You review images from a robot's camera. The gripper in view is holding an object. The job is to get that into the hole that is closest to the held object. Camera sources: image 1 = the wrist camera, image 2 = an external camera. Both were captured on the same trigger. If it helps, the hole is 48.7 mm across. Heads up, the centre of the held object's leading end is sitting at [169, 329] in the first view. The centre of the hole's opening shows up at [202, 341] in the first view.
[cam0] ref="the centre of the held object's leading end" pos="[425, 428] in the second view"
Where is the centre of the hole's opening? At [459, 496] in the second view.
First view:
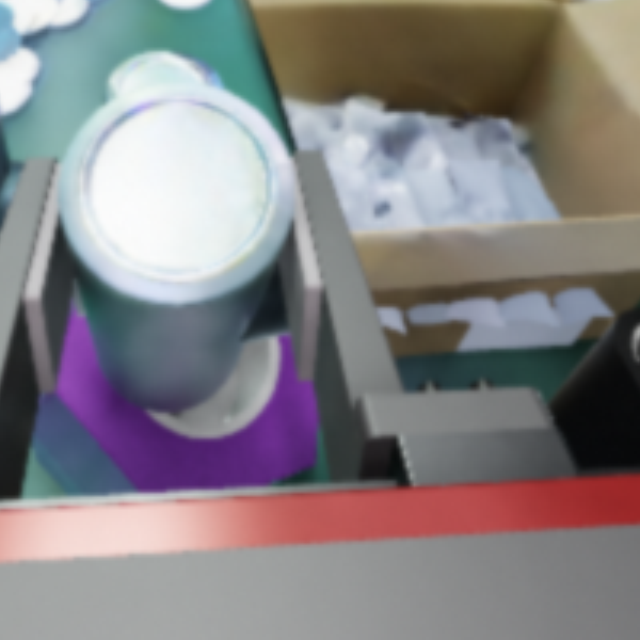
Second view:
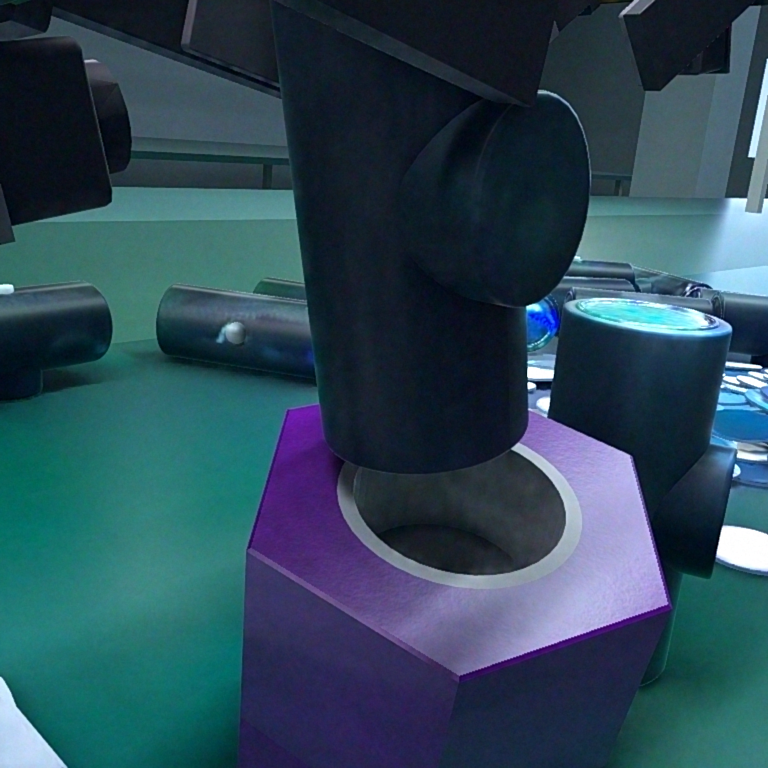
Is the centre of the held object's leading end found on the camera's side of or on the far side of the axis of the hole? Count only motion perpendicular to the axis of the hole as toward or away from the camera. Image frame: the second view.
Far side
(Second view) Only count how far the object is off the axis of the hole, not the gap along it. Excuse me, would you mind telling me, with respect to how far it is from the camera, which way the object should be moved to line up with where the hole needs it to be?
Nearer the camera
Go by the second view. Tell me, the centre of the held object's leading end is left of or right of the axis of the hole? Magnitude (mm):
10.7 mm left
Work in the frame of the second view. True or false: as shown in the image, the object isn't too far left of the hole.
False
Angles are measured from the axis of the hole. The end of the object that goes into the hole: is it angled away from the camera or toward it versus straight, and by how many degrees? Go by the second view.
Toward the camera, 8°
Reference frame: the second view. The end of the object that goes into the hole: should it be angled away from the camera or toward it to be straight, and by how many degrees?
Away from the camera, 8°
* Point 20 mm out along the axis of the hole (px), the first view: [221, 322]
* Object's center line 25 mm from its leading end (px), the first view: [170, 306]
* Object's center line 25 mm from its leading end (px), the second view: [418, 327]
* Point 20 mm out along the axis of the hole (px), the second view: [474, 426]
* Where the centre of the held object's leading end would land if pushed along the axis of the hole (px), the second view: [419, 462]
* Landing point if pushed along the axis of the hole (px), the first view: [160, 338]
